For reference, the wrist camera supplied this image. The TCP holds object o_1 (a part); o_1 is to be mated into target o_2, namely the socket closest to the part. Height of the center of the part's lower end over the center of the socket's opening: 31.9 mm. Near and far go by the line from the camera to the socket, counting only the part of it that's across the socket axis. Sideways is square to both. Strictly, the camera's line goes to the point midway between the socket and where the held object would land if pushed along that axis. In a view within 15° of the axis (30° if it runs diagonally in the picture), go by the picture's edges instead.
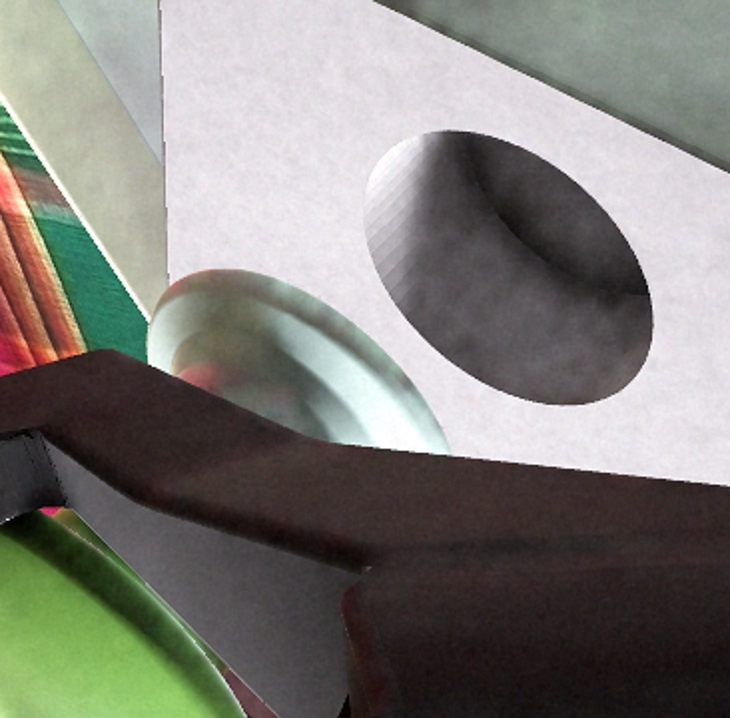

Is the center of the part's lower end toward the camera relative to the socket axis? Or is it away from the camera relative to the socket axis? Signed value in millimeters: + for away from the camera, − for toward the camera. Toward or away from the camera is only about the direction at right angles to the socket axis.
-7.4

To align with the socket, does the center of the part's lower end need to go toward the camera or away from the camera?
Away

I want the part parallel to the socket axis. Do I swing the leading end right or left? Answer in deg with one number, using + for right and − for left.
0

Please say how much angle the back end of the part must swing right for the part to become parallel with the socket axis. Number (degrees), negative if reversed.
0

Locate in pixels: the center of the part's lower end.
[305, 416]

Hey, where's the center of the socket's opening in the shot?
[500, 275]

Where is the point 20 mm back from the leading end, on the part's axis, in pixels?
[150, 582]

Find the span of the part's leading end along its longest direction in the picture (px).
375 px

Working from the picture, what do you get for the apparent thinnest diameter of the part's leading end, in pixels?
194 px

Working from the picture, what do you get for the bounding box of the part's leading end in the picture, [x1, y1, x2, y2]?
[160, 263, 464, 555]

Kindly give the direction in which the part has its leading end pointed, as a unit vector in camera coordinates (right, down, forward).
[0.57, -0.60, 0.55]

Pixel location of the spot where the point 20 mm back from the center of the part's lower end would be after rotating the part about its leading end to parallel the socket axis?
[149, 581]

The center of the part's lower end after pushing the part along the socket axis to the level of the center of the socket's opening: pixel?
[501, 207]

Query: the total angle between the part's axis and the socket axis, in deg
0 degrees

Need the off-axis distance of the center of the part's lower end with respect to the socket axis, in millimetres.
8.6 mm
